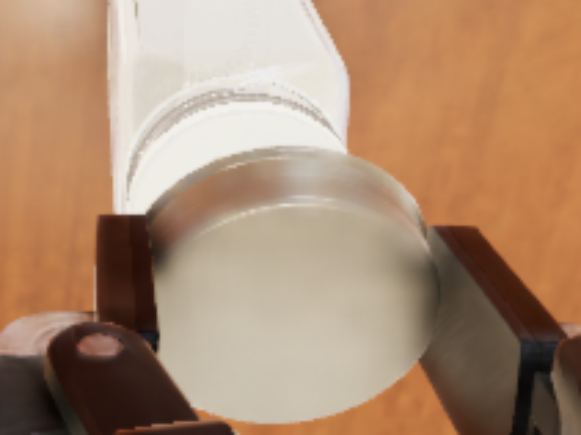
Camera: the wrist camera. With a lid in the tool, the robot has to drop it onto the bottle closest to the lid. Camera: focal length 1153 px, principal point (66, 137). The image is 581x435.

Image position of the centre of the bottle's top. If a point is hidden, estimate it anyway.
(246, 220)
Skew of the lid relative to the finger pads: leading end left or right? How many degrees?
0 deg
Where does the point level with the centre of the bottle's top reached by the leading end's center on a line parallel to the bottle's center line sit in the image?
(254, 195)
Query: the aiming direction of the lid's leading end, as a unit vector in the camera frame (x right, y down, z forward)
[0.00, -0.56, 0.83]
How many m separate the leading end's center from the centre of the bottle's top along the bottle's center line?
0.0227 m
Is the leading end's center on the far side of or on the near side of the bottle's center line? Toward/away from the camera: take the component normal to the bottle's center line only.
Near side
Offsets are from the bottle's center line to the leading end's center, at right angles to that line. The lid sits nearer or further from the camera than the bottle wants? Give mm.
Nearer, 4.3 mm.
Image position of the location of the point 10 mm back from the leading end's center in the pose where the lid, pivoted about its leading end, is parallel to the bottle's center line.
(285, 303)
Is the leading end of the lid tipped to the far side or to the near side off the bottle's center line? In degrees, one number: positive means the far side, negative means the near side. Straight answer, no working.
-9
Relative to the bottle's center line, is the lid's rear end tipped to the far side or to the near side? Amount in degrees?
9 deg to the far side
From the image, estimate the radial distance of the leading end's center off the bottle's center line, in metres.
0.0049
